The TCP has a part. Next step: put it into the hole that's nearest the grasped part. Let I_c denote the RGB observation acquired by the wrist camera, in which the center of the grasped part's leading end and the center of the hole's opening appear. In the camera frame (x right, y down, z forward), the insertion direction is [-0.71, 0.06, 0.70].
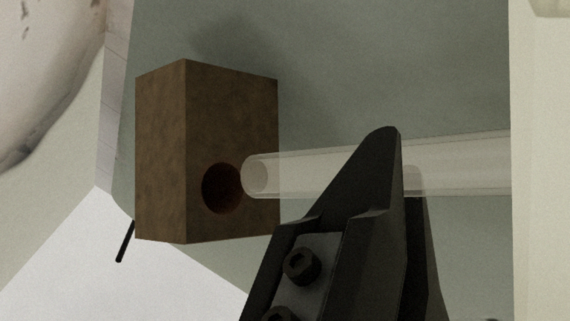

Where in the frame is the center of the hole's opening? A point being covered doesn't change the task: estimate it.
(223, 188)
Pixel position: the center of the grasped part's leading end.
(256, 176)
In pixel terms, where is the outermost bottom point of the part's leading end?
(257, 198)
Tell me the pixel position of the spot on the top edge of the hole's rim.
(222, 161)
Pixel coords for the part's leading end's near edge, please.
(240, 176)
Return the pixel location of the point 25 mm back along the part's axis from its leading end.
(324, 172)
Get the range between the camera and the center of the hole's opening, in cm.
13.2 cm
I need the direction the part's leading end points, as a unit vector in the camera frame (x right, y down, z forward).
[-0.75, 0.06, 0.66]
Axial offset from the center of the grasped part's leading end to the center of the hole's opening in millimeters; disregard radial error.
7.2 mm
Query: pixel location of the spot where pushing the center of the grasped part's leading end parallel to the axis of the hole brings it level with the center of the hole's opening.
(240, 177)
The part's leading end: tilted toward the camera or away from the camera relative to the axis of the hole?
toward
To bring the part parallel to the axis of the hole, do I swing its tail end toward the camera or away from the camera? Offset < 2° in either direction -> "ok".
toward
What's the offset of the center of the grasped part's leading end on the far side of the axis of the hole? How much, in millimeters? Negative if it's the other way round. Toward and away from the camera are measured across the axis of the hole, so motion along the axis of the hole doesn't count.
+6.9
